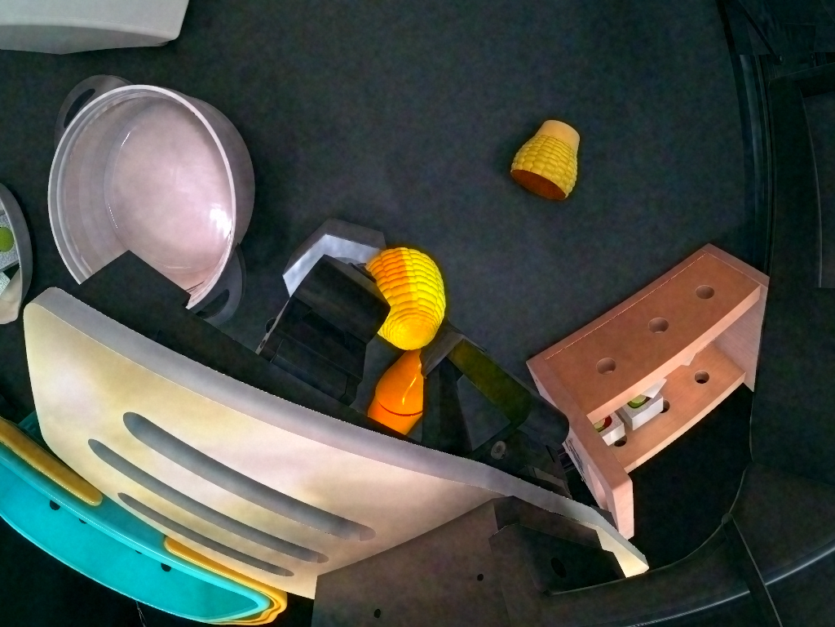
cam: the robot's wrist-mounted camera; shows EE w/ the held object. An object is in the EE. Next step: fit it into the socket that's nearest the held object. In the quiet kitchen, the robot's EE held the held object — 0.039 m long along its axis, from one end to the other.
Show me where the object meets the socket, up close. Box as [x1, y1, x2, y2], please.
[280, 120, 550, 390]
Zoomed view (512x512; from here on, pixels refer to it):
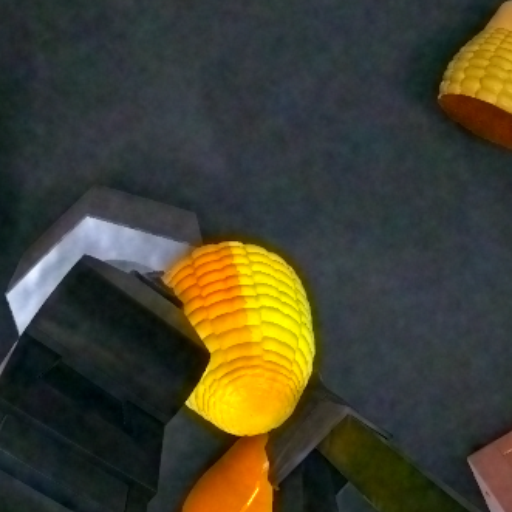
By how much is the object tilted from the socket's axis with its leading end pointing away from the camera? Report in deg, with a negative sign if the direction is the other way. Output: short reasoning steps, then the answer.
Leading end at [228, 303]
30 mm back along its center line: [248, 383]
If it were straight, that would be at [244, 362]
The difference has a component of 23.3 px away from the camera
At about 4.18 px/mm, that's 23.3 / 4.18 = 5.6 mm
Its back end leans asin(5.6 / 30) = 11° that way, so its leading end points towards the camera
So: -11
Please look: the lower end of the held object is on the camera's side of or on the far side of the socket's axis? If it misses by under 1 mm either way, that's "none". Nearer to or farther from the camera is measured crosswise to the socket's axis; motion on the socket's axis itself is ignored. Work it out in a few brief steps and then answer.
Leading end at [228, 303], socket at [116, 323]
Gap along the axis ≈ 21.4 mm
Pushed straight in, it lands at [219, 272]
Its miss has a component of 42.6 px towards the camera
Scale that way ≈ 3.35 px/mm
Offset = 42.6 / 3.35 = 12.7 mm
So: camera's side
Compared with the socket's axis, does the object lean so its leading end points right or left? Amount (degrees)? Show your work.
Leading end at [228, 303]
30 mm back along its center line: [248, 383]
If it were straight, that would be at [244, 362]
The difference has a component of 3.2 px right
At about 4.79 px/mm, that's 3.2 / 4.79 = 0.7 mm
Its back end leans asin(0.7 / 30) = 1° that way, so its leading end points left
So: left, 1°
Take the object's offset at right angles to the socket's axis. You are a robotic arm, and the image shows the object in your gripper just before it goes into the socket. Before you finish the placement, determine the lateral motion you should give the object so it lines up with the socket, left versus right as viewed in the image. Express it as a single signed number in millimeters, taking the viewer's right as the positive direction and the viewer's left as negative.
-29.2 mm
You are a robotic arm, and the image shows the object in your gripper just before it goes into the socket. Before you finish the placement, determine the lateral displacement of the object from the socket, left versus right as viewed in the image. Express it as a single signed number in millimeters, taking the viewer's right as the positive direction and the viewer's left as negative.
+29.2 mm
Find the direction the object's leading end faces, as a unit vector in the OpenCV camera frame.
[-0.18, -0.63, 0.75]
